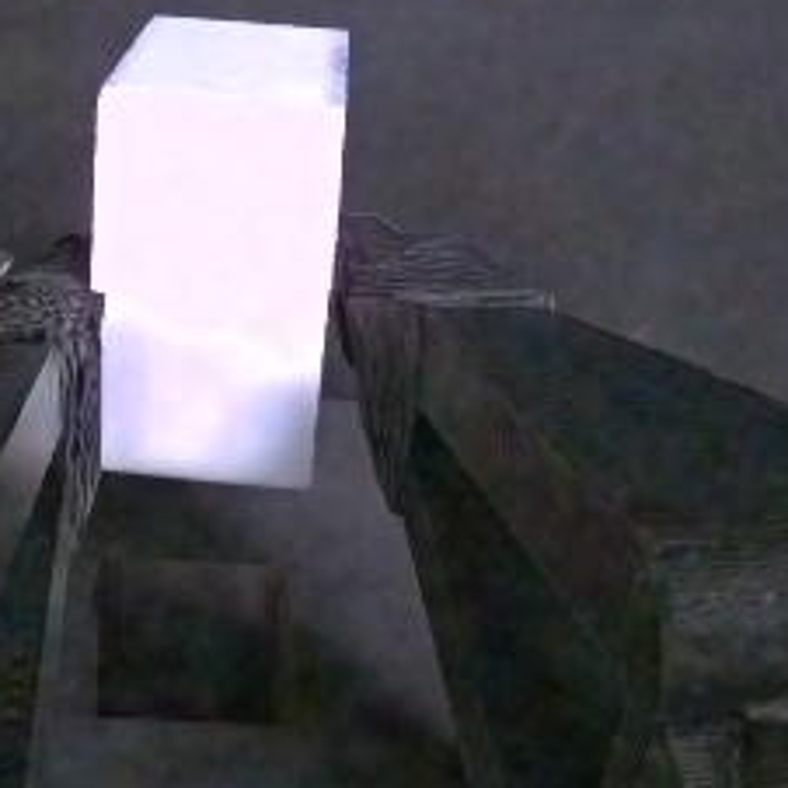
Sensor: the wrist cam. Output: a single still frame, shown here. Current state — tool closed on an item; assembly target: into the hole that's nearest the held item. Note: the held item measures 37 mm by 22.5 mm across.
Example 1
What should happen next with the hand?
Swing the item's tail end 8° away from the viewer, pivoting on its leading end. Roll it 5° anticlockwise, as seen from its tail end. Move the item 1.5 mm to the left and 2.0 mm toward the viewer. Then slide it straight in.
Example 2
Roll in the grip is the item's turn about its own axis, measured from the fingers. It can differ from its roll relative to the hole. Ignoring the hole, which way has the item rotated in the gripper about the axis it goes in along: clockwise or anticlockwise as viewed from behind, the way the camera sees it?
clockwise
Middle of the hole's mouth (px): x=189, y=633
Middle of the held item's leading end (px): x=215, y=403
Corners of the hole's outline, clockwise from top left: x=97, y=556, x=284, y=565, x=302, y=725, x=69, y=714
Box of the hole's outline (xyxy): [69, 556, 302, 725]
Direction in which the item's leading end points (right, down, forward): [-0.06, 0.97, 0.25]
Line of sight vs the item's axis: 63°
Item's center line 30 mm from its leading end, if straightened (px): x=230, y=131
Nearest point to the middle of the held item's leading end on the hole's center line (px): x=200, y=408
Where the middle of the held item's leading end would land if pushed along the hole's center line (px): x=202, y=626
